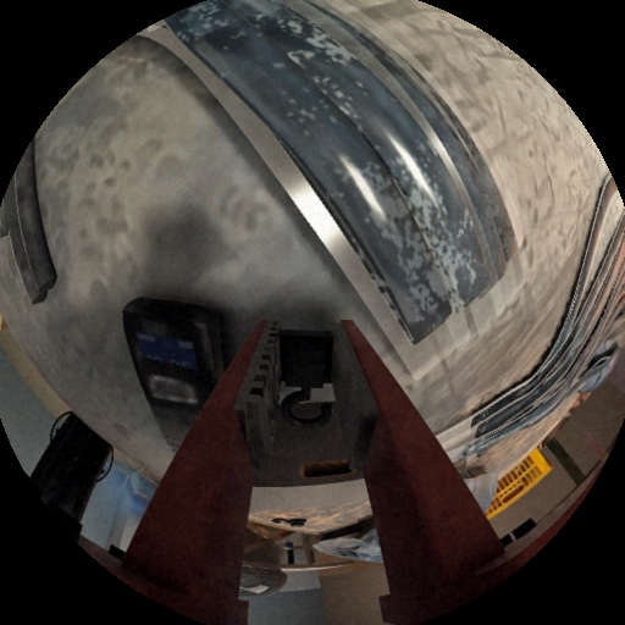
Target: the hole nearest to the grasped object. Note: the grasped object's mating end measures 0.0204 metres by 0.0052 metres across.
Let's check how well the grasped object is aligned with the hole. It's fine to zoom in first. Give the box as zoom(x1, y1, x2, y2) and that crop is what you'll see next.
zoom(250, 330, 460, 540)
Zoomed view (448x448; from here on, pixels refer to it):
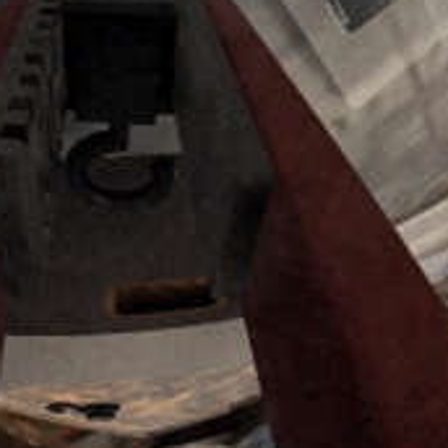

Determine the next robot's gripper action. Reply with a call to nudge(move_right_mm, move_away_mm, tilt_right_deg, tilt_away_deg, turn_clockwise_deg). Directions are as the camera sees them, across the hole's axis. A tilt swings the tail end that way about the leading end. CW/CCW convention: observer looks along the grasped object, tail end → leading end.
nudge(9.9, -11.1, 0, -2, -9)

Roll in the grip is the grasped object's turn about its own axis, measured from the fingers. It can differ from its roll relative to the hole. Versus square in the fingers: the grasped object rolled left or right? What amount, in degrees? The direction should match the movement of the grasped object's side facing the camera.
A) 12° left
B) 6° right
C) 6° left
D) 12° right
C

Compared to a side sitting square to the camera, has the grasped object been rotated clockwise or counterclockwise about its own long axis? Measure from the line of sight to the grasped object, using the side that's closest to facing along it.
Clockwise

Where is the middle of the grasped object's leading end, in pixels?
(119, 207)

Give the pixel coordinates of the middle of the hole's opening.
(165, 297)

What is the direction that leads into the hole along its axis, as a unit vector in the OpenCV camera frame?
[-0.01, 0.92, 0.40]

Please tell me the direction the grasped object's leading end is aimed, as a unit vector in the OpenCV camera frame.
[-0.01, 0.93, 0.37]

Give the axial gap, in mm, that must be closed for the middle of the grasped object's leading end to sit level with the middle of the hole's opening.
16.5 mm

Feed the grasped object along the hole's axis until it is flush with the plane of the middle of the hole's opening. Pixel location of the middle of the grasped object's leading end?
(120, 252)
